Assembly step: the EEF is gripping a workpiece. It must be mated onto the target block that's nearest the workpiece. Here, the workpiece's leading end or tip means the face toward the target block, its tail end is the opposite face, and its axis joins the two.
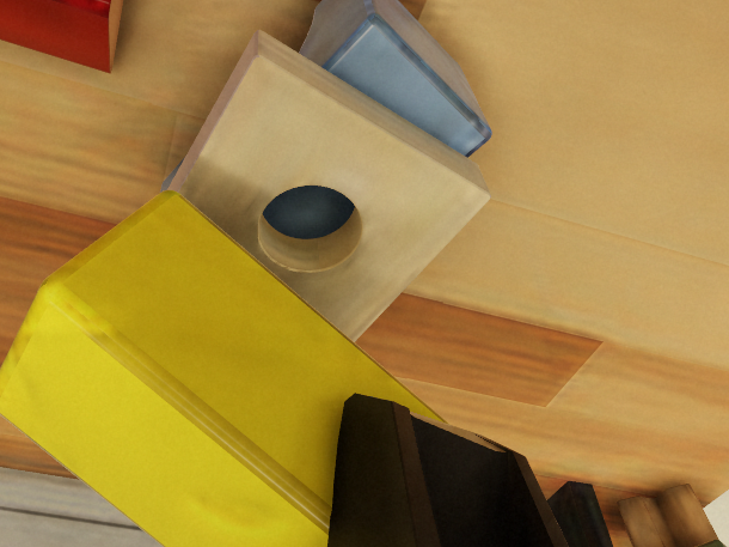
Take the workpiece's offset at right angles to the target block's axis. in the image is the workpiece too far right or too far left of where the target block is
too far left

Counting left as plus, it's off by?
4.8 mm

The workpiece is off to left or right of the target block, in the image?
Left

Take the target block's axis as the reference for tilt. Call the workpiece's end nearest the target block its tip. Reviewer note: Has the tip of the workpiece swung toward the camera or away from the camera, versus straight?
The tip has swung 9° away from the camera.

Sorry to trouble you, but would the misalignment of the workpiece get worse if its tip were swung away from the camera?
Yes

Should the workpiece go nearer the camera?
Yes

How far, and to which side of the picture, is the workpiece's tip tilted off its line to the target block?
23° to the right

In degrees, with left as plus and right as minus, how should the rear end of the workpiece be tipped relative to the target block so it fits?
-23°

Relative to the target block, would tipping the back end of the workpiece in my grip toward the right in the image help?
Yes
